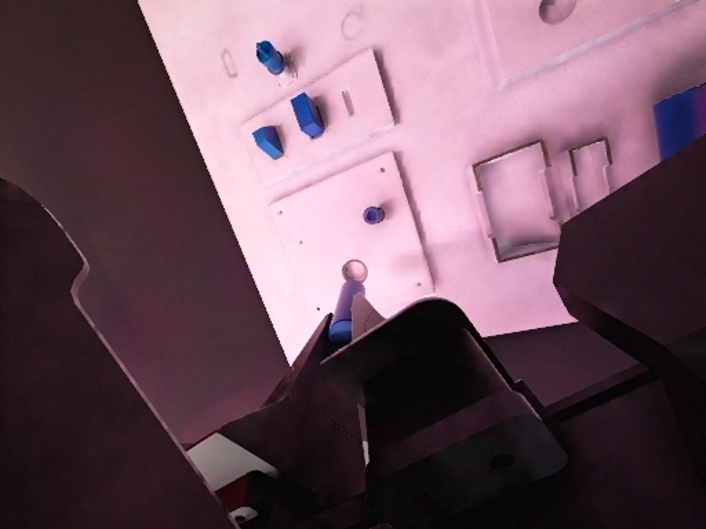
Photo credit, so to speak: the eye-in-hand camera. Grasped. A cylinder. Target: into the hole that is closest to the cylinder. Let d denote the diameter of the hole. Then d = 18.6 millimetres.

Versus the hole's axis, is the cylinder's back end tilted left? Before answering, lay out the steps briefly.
Leading end at [353, 291]
30 mm back along its center line: [349, 314]
If it were straight, that would be at [338, 310]
The difference has a component of 11.4 px right
At about 1.9 px/mm, that's 11.4 / 1.9 = 6.0 mm
Its back end leans asin(6.0 / 30) = 12° that way, so its leading end points left
=> No

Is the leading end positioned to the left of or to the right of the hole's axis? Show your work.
Leading end at [353, 291], hole at [354, 272]
Gap along the axis ≈ 47.0 mm
Pushed straight in, it lands at [368, 271]
Its miss has a component of 13.3 px right
Scale that way ≈ 1.2 px/mm
Offset = 13.3 / 1.2 = 11.1 mm
=> Right

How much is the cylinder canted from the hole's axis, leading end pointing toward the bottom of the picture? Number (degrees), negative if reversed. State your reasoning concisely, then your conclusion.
Leading end at [353, 291]
30 mm back along its center line: [349, 314]
If it were straight, that would be at [338, 310]
The difference has a component of 2.9 px toward the bottom of the picture
At about 1.82 px/mm, that's 2.9 / 1.82 = 1.6 mm
Its back end leans asin(1.6 / 30) = 3° that way, so its leading end points toward the top of the picture
=> -3

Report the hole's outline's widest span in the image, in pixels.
23

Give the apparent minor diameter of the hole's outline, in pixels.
21

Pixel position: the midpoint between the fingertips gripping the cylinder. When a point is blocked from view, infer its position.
[347, 312]

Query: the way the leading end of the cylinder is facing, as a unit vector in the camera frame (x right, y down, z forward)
[0.06, -0.28, 0.96]
